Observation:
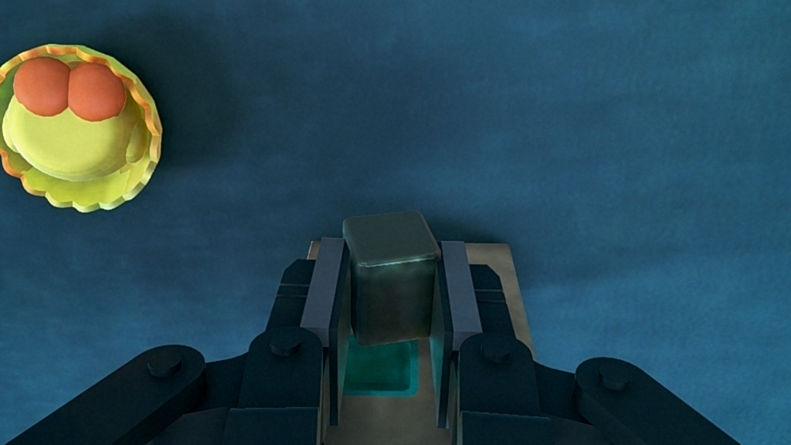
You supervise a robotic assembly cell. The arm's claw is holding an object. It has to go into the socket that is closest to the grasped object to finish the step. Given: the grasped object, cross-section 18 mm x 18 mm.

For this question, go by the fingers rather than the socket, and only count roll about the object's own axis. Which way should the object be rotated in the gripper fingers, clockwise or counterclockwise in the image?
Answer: Clockwise
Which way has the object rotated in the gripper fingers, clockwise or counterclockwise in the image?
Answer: Counterclockwise
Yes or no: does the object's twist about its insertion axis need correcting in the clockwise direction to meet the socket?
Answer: Yes
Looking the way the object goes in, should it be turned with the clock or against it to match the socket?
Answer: With it
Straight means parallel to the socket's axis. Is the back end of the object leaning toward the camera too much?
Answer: Yes
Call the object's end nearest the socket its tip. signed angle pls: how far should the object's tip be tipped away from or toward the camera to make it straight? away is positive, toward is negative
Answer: -6°
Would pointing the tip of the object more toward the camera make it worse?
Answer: No
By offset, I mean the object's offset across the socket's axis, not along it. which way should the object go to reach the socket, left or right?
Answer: left
